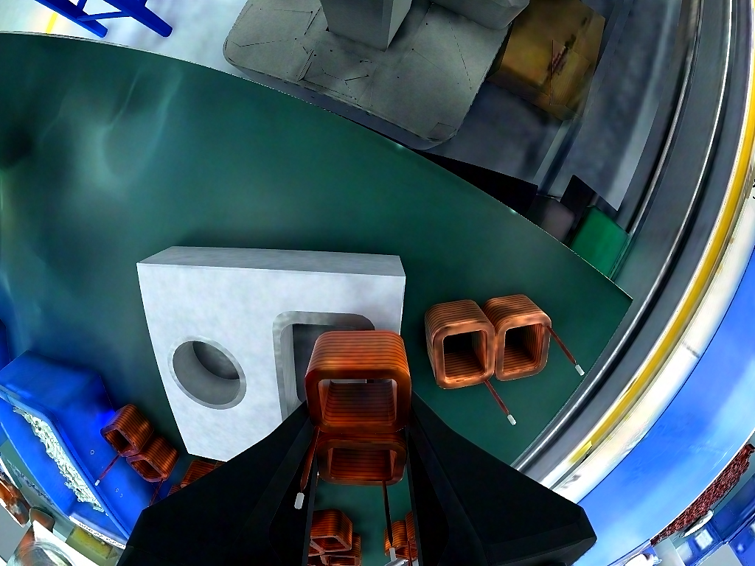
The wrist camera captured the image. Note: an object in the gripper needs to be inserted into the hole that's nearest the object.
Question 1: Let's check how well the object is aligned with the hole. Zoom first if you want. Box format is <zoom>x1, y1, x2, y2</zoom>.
<zoom>220, 220, 550, 550</zoom>
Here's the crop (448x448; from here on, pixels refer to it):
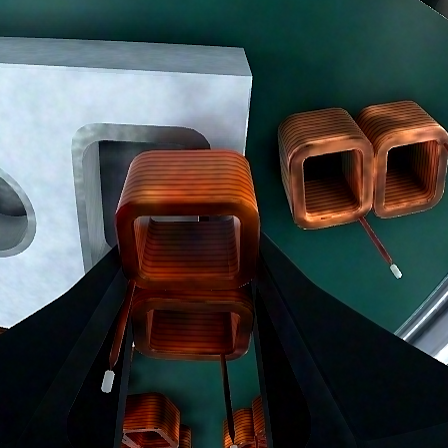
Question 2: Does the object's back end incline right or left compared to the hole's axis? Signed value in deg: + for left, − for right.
0
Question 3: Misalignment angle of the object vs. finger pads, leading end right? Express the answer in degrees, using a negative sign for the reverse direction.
0
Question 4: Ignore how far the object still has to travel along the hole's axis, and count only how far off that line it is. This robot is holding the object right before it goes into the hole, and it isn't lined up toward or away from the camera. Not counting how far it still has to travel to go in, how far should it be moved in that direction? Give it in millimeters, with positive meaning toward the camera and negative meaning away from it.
-4.0 mm
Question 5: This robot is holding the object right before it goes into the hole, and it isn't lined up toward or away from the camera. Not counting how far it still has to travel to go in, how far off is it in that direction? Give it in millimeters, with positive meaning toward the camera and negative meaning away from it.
+4.0 mm
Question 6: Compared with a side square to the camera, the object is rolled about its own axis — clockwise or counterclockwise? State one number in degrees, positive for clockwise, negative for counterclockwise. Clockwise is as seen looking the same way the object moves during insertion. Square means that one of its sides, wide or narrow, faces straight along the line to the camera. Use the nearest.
-3
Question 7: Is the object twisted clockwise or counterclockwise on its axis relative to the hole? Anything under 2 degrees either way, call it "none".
counterclockwise
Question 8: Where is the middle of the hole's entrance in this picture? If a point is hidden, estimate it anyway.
(142, 228)
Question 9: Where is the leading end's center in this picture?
(192, 236)
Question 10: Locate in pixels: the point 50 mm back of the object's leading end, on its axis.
(187, 397)
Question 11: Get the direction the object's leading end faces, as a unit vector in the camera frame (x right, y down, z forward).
[-0.02, -0.33, 0.94]
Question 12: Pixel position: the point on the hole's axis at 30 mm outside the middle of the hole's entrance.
(127, 305)
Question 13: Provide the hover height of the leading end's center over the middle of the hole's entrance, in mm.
5.6 mm
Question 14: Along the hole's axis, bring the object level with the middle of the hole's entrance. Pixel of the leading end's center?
(193, 223)
